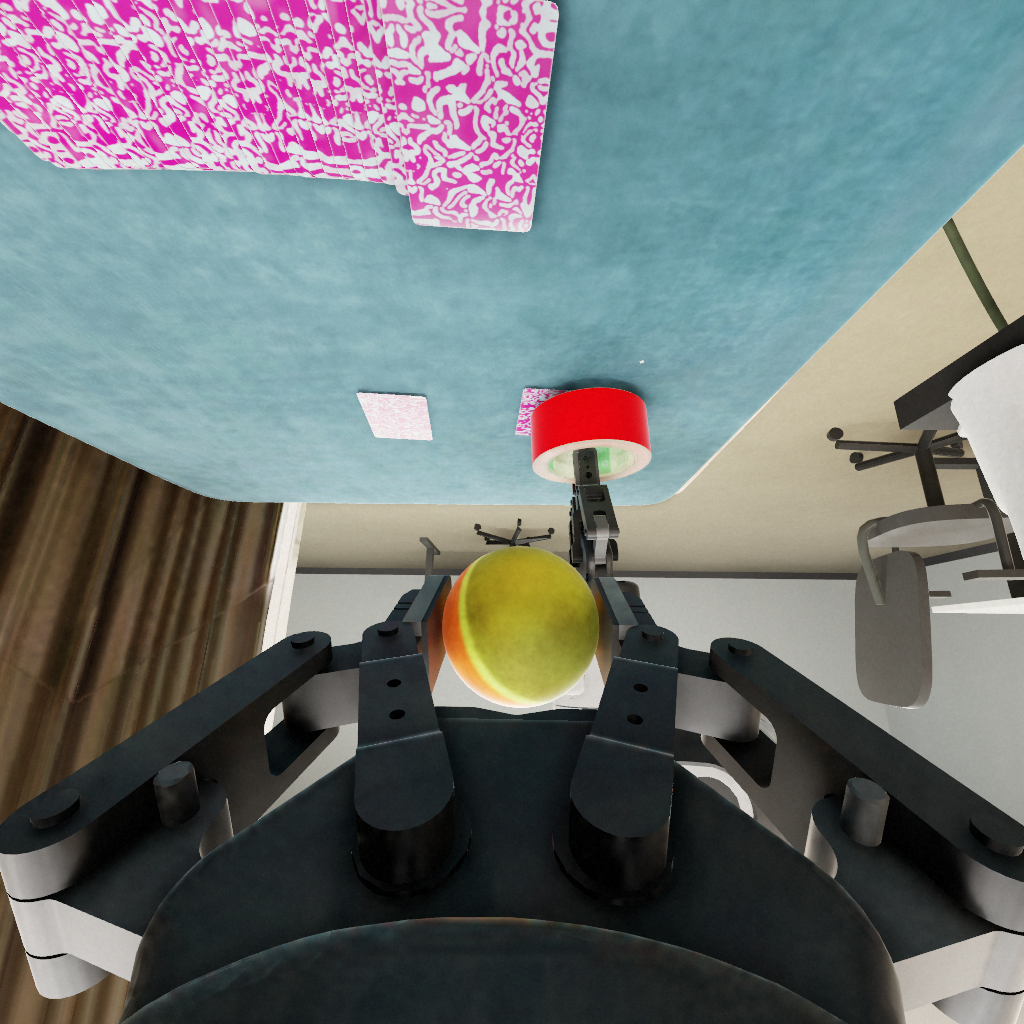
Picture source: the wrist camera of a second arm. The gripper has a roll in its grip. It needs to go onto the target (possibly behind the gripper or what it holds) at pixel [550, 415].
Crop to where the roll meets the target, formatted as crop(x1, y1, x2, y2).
crop(480, 270, 730, 520)
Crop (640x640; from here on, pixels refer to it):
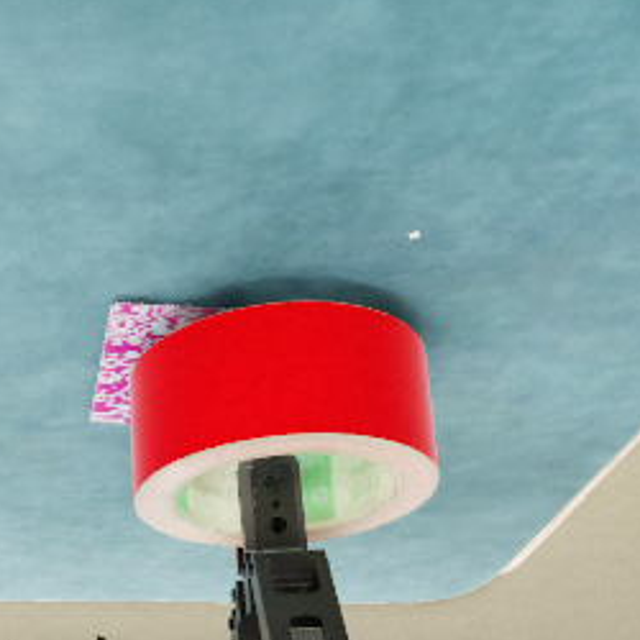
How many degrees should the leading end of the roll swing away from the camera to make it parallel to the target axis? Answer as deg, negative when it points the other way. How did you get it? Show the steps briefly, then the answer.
If it were straight, the roll would be seen about 62° from end-on
It's seen about 64° from end-on
Its rear end leans 64 - 62 = 2° away from the camera, so its leading end points toward the camera
=> +2
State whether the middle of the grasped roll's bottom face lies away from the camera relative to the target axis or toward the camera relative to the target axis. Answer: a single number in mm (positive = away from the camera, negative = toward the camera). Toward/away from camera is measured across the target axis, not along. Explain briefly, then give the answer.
Leading end at x=274, y=376, target at x=181, y=372
Gap along the axis ≈ 7.0 mm
Pushed straight on, it lands at x=274, y=357
Its miss has a component of 10.4 px toward the camera
Scale that way ≈ 1.37 px/mm
Offset = 10.4 / 1.37 = 7.6 mm
=> -7.6
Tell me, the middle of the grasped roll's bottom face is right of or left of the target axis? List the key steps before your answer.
Leading end at x=274, y=376, target at x=181, y=372
Gap along the axis ≈ 7.0 mm
Pushed straight on, it lands at x=274, y=357
Its miss has a component of 93.2 px right
Scale that way ≈ 2.87 px/mm
Offset = 93.2 / 2.87 = 32.5 mm
=> Right
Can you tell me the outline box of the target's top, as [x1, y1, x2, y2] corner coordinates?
[91, 303, 289, 428]
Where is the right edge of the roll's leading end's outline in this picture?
x=423, y=363
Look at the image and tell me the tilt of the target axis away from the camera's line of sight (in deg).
62 degrees
